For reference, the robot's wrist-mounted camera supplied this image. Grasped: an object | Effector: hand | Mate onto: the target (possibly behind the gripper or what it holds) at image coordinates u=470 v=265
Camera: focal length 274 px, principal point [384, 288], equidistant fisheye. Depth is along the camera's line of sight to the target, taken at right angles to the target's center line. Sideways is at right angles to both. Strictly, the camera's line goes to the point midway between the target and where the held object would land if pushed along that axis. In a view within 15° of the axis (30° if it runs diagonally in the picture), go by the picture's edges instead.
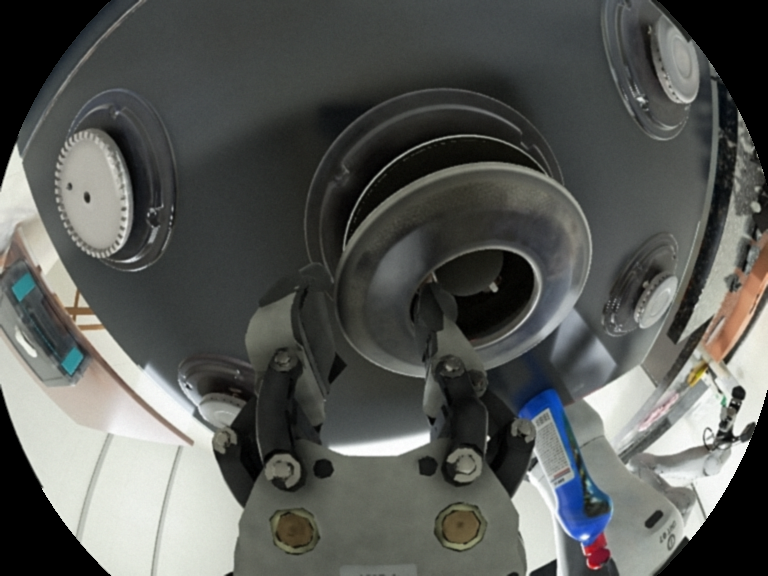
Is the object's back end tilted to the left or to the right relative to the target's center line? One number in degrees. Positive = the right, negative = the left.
-5.0

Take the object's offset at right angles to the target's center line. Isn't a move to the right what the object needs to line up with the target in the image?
Yes

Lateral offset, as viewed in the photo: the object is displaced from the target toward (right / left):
Left

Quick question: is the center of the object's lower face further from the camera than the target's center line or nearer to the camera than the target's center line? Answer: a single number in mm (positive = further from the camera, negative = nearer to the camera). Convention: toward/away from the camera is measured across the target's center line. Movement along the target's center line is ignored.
4.5

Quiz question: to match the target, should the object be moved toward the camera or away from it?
Toward it

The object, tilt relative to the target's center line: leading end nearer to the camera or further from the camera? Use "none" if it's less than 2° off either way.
nearer
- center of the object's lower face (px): [474, 300]
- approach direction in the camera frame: [-0.08, -0.56, 0.82]
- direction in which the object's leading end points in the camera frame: [-0.05, -0.65, 0.76]
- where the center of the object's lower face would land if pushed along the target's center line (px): [462, 278]
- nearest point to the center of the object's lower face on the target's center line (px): [484, 287]
